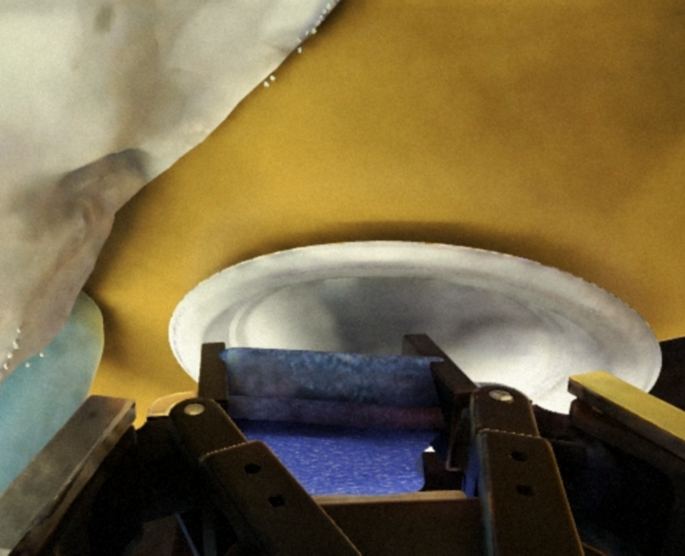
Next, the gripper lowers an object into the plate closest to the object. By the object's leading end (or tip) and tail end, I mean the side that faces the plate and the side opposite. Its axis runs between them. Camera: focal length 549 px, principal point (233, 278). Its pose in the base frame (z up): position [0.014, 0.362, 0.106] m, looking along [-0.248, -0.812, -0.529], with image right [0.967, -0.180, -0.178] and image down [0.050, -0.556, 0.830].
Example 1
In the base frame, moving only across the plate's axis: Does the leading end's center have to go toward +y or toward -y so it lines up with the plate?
-y
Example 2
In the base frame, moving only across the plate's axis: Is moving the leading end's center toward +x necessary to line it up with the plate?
yes
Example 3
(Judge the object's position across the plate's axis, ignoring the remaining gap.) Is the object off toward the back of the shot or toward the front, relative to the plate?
Toward the front
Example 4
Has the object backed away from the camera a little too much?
No
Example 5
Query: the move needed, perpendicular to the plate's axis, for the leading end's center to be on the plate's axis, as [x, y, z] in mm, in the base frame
[21.0, -20.4, 0.0]
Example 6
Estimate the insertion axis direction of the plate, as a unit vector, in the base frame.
[0.00, 0.00, -1.00]
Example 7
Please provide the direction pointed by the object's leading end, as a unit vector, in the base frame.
[-0.10, 0.06, -0.99]
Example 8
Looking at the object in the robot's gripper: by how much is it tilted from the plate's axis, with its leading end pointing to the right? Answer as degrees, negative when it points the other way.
-6
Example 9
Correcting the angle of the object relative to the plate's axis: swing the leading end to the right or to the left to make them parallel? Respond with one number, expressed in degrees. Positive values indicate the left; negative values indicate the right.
-6
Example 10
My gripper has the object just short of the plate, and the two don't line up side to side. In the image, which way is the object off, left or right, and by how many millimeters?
Left, 21.4 mm
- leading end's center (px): (325, 408)
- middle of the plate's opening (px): (386, 383)
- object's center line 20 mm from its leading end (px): (326, 467)
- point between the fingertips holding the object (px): (313, 363)
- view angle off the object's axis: 73 degrees
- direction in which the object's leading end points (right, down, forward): [0.07, -0.86, 0.50]
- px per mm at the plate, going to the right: 2.7
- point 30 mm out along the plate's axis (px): (383, 460)
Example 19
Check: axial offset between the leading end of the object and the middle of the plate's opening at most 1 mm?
no
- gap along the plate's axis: 20.5 mm
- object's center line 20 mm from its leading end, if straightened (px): (320, 466)
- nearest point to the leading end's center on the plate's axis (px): (384, 434)
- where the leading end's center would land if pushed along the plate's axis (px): (330, 355)
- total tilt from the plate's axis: 7 degrees
